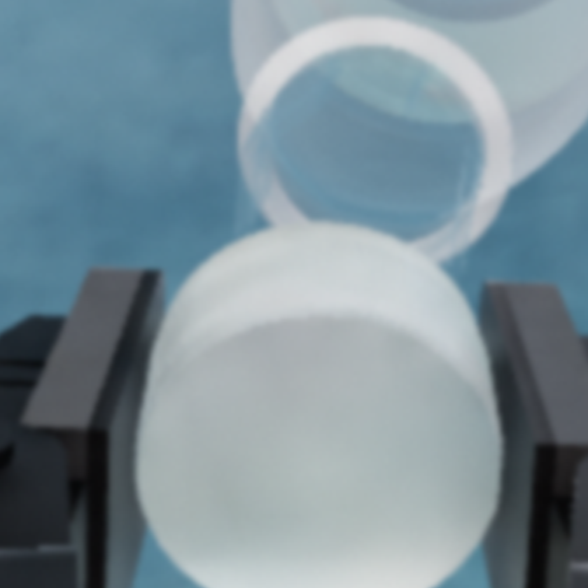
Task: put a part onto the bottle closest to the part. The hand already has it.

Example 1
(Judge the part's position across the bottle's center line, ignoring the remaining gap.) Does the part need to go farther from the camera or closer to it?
Closer to the camera, by 7.6 mm.
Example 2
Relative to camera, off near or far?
Far
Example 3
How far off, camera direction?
7.6 mm too far from the camera.
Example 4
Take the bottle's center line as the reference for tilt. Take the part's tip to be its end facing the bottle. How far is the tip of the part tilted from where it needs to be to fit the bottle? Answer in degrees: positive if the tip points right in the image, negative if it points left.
-10°
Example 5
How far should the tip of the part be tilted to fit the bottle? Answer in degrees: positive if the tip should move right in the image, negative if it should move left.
+10°
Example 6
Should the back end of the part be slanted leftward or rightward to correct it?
It should be slanted leftward.
